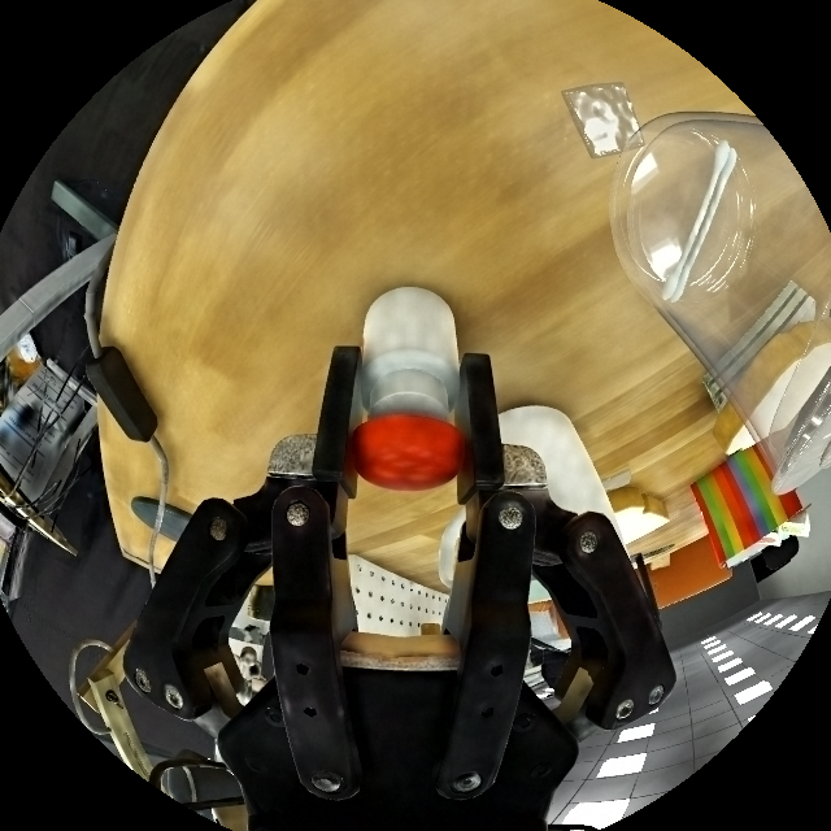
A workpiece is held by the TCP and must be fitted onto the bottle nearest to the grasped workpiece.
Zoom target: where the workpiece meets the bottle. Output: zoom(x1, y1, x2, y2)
zoom(360, 360, 540, 540)
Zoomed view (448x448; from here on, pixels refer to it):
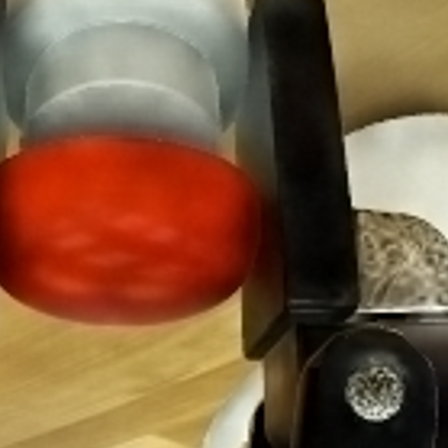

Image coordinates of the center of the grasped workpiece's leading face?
[119, 202]

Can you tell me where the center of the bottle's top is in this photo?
[121, 159]

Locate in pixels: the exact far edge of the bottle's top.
[120, 222]

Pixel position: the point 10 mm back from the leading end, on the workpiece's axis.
[117, 292]

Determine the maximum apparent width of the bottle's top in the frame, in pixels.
204 px

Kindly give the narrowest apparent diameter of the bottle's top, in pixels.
135 px

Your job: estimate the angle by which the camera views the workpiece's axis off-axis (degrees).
65.2°

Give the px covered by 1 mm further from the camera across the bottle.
6.2

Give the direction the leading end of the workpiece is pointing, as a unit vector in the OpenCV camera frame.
[0.02, -0.87, 0.49]

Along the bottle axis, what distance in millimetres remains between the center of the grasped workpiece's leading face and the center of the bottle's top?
4.0 mm

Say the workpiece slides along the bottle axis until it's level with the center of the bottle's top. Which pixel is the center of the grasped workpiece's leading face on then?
[120, 174]

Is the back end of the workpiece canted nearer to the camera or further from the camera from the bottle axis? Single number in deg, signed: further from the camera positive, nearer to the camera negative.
13.7

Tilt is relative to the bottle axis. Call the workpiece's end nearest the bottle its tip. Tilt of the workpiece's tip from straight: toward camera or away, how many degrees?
Toward, 13.7°

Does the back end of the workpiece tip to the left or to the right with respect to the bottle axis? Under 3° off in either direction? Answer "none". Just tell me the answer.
none

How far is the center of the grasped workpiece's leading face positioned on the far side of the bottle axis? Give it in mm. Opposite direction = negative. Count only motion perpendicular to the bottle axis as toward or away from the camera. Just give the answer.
2.4

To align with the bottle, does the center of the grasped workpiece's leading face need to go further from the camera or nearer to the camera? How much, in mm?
nearer, 2.4 mm

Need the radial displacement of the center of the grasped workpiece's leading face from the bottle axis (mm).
2.4 mm
